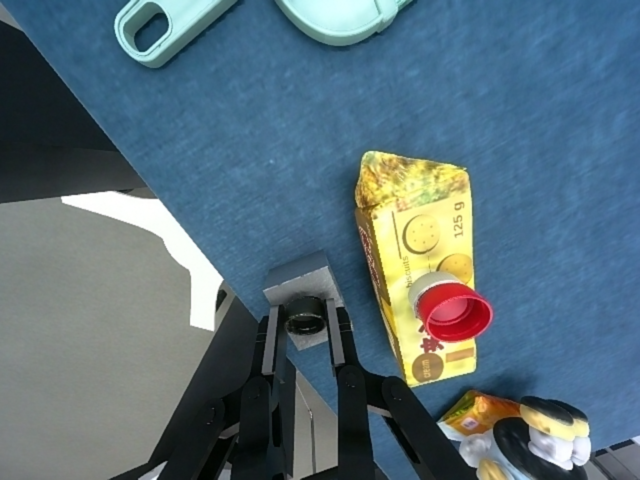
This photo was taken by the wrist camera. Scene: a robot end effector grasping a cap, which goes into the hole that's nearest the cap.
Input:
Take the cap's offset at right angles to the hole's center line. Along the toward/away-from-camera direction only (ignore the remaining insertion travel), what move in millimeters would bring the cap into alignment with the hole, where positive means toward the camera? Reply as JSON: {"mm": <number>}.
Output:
{"mm": -8.6}

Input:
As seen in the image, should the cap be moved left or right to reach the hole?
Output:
Right

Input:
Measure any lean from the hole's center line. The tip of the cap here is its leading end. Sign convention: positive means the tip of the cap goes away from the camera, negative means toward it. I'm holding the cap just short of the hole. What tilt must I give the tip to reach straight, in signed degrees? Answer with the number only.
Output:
18.8
